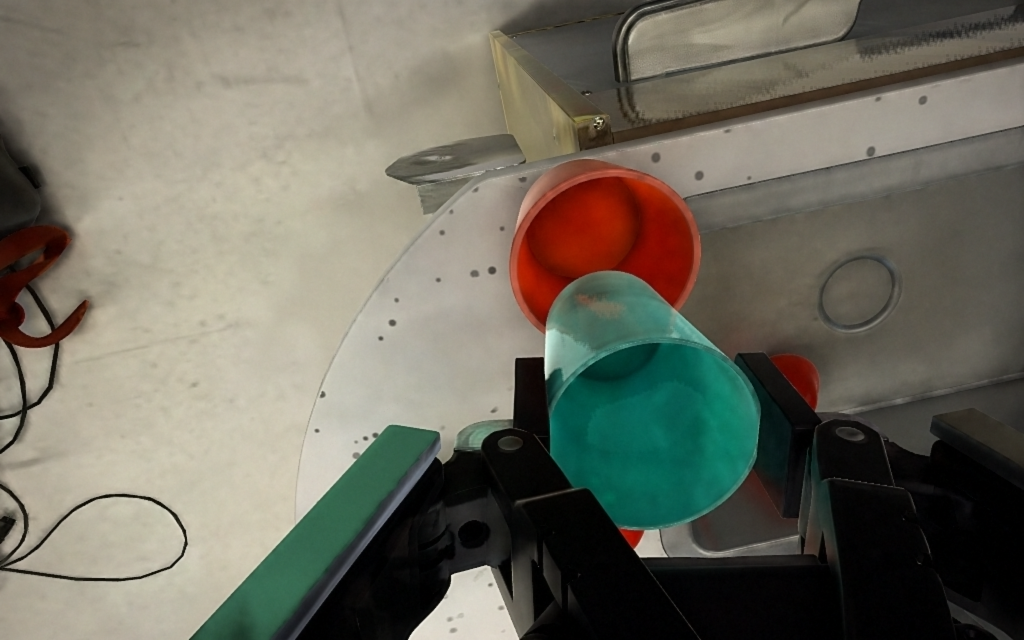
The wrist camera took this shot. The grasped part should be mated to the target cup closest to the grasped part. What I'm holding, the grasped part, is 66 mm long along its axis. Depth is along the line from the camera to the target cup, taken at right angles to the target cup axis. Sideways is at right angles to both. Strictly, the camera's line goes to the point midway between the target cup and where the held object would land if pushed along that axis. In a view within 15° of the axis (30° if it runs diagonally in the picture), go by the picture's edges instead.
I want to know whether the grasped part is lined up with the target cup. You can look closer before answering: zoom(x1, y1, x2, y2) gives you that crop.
zoom(380, 100, 900, 620)
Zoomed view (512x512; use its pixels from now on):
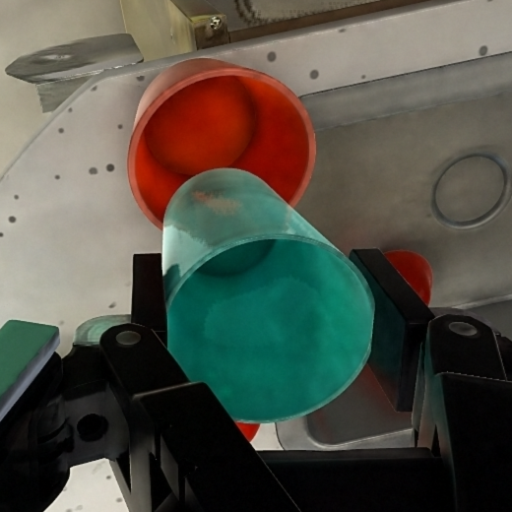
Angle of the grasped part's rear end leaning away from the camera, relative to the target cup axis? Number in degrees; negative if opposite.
-6
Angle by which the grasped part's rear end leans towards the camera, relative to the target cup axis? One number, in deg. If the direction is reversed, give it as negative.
+6
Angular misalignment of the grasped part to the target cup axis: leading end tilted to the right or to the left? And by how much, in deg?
Right, 1°
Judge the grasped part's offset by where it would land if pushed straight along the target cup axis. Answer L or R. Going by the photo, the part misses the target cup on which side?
L
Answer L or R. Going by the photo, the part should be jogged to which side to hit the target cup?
R
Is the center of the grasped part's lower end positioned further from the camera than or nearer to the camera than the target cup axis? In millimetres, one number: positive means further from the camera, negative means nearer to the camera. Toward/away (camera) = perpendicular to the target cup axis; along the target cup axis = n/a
+16.3
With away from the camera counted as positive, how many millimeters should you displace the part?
-16.3 mm
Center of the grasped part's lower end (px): (222,223)
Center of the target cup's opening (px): (222,162)
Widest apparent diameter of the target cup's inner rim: 178 px
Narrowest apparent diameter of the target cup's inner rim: 159 px
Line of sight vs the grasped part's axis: 24°
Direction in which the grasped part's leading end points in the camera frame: [-0.03, -0.37, 0.93]
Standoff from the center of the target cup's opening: 4.4 mm
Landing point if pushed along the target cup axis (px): (219,217)
